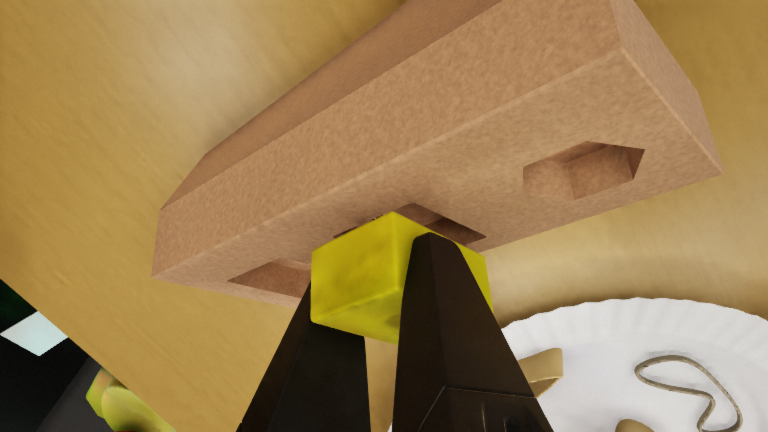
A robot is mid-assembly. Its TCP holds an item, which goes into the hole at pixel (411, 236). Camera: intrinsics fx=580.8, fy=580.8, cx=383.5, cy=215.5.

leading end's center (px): x=399, y=251

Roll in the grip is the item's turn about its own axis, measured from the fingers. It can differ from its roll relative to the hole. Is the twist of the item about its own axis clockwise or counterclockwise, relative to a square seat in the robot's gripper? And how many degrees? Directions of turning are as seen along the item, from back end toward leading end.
counterclockwise, 3 degrees
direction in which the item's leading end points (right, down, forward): [0.01, -0.88, 0.48]

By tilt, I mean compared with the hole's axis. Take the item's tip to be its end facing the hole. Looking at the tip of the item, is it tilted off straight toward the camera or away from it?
Away

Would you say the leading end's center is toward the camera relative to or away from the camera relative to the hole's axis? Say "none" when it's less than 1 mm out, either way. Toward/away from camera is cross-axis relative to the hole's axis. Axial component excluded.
toward

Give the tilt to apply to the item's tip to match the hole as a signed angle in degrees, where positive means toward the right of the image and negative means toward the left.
-3°

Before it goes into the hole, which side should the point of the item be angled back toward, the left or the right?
It should be angled back toward the left.
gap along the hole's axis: 12 mm

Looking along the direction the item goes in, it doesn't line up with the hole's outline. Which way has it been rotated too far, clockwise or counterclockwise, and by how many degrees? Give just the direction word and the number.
counterclockwise 3
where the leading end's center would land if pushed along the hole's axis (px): x=396, y=206
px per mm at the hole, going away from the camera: 1.4
